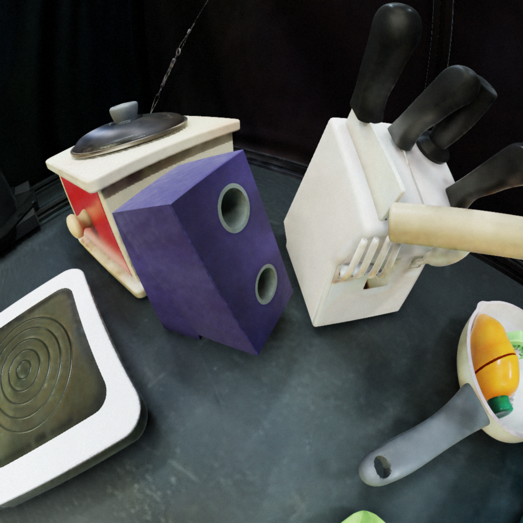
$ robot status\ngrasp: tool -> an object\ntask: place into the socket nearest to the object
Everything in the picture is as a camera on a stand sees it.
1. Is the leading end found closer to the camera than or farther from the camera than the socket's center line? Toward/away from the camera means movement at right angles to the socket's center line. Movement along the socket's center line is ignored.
Farther
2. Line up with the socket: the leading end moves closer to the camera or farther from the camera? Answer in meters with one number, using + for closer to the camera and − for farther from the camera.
0.006
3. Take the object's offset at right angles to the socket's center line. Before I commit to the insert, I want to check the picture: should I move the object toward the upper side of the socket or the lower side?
Move it toward the upper side in the picture.
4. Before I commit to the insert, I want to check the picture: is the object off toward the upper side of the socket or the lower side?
It's off toward the lower side in the picture.
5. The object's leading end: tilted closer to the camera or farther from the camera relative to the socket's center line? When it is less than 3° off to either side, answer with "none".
none
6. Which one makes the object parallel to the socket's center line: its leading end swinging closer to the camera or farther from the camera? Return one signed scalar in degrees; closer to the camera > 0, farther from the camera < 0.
1
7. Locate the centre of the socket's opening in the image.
[235, 208]
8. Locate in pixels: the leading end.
[390, 222]
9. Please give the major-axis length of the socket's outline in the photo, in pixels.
41
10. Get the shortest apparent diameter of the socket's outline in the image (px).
26
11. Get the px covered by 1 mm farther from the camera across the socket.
1.4
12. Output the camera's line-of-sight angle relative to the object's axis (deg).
84
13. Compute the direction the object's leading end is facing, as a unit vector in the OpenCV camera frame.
[-0.82, -0.11, 0.56]
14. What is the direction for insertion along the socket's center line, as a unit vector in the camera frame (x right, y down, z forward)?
[-0.84, -0.08, 0.54]
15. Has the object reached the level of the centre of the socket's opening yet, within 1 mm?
No
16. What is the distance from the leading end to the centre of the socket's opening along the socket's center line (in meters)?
0.066
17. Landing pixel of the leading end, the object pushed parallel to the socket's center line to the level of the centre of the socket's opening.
[242, 220]
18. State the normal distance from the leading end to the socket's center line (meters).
0.008
